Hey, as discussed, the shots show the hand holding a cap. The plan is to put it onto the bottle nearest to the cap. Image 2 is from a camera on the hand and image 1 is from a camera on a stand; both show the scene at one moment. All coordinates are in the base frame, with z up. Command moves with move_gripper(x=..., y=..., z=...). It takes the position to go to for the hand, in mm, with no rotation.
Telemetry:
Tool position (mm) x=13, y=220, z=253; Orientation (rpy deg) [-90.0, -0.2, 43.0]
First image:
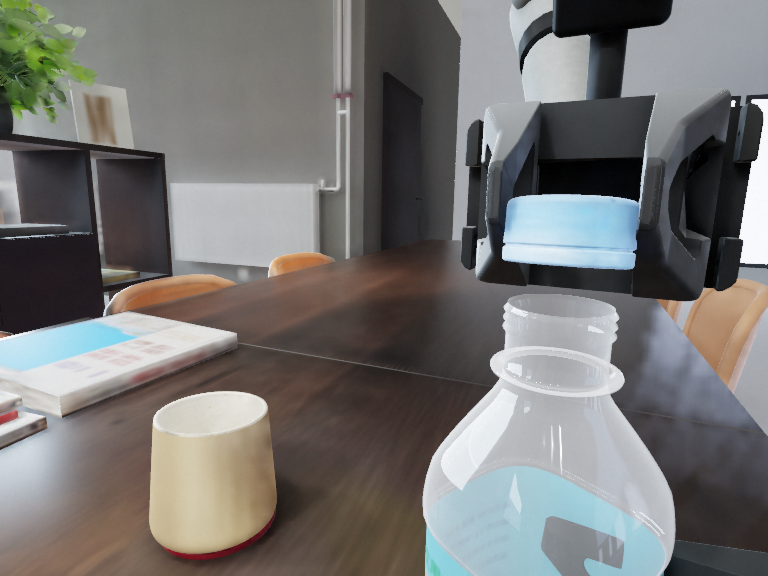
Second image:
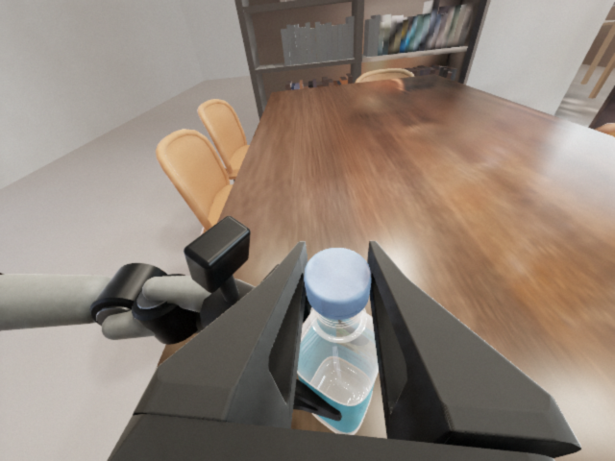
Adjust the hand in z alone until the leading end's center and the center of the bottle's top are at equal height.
move_gripper(x=13, y=220, z=243)
